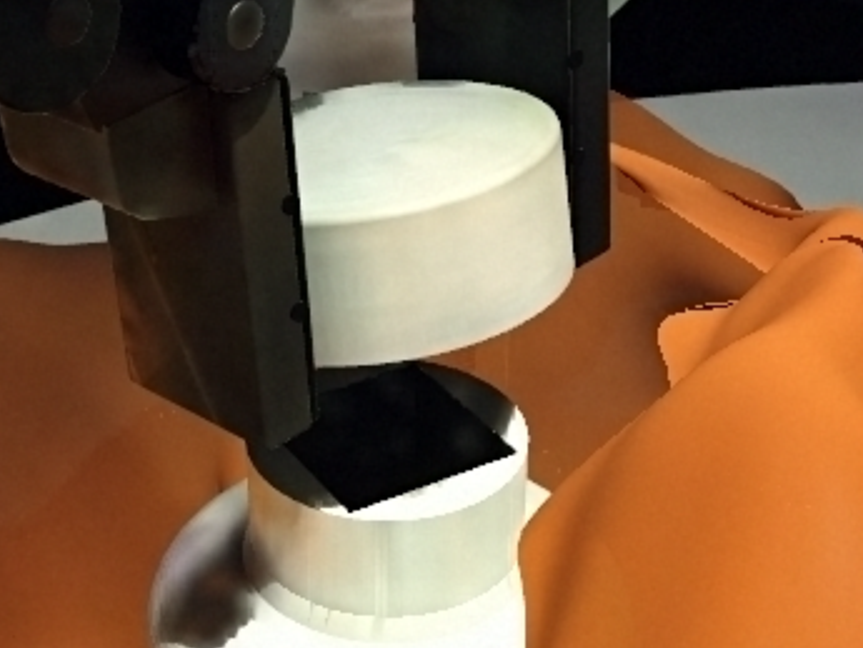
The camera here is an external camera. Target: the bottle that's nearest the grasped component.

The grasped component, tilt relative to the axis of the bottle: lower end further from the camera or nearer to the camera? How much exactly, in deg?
7° nearer

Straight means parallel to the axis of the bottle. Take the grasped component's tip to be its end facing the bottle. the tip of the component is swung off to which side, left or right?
right

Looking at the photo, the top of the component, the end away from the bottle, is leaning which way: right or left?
left

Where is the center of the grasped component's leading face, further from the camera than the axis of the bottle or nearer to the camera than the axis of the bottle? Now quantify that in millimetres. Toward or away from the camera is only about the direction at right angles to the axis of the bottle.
0 mm

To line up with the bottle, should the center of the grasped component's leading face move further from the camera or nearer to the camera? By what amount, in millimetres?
0 mm

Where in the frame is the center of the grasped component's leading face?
[383, 281]

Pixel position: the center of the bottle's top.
[385, 434]

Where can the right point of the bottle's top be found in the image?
[529, 434]

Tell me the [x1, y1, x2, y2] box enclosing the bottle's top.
[246, 358, 527, 520]

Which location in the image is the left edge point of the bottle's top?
[244, 434]

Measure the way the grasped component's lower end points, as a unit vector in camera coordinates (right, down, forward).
[0.18, 0.90, 0.40]

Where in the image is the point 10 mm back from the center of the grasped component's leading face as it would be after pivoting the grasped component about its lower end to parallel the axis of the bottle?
[382, 196]

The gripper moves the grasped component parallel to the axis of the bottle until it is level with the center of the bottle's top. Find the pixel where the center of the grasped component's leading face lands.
[384, 433]
